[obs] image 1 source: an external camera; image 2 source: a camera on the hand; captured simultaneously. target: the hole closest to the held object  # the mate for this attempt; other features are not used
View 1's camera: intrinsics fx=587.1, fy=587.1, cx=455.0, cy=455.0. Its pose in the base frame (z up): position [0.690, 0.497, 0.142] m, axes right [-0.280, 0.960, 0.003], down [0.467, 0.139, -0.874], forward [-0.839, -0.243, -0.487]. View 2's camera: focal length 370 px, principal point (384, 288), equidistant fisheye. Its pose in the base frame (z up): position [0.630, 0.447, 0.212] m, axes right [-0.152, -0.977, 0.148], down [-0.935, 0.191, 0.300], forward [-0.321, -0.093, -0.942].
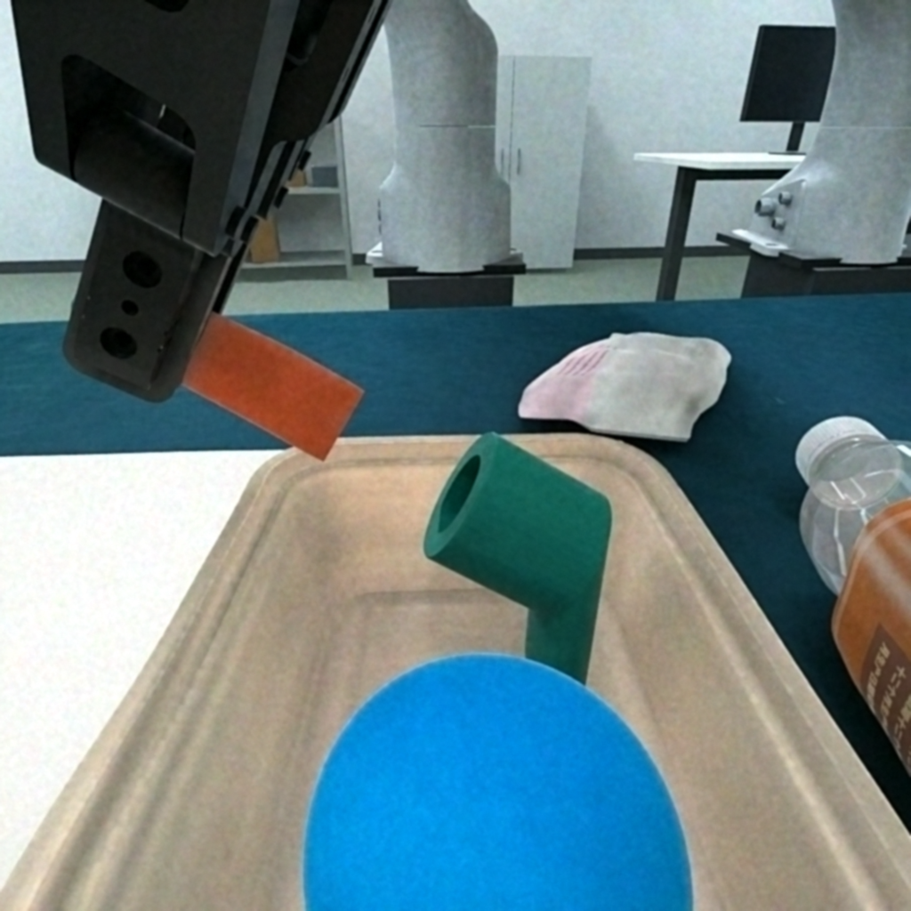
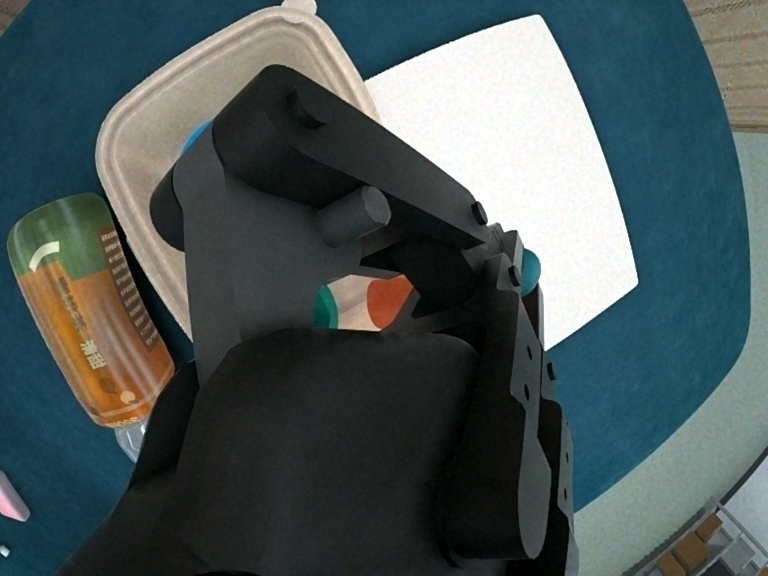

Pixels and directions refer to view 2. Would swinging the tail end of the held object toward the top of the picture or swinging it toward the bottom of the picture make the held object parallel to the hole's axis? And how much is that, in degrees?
Up, 2°

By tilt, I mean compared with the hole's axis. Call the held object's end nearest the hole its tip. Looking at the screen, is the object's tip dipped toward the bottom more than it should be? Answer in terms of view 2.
No

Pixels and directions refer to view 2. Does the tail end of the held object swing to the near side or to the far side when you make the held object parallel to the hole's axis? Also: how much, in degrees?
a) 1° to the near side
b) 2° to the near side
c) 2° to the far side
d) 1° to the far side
b

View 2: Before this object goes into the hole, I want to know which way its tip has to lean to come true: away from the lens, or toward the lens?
Away from the lens

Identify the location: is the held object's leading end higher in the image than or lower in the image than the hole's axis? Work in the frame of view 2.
Lower

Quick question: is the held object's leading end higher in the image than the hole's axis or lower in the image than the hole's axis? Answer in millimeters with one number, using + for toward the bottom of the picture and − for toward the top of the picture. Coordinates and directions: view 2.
1.7
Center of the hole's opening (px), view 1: (457, 493)
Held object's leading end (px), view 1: (345, 427)
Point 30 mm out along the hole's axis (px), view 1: (346, 434)
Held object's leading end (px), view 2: (378, 304)
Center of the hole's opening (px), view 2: (314, 312)
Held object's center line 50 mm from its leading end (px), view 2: (509, 281)
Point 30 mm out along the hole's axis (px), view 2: (374, 300)
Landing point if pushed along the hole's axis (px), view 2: (315, 316)
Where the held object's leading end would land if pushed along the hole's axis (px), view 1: (459, 487)

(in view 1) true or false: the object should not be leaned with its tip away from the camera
false
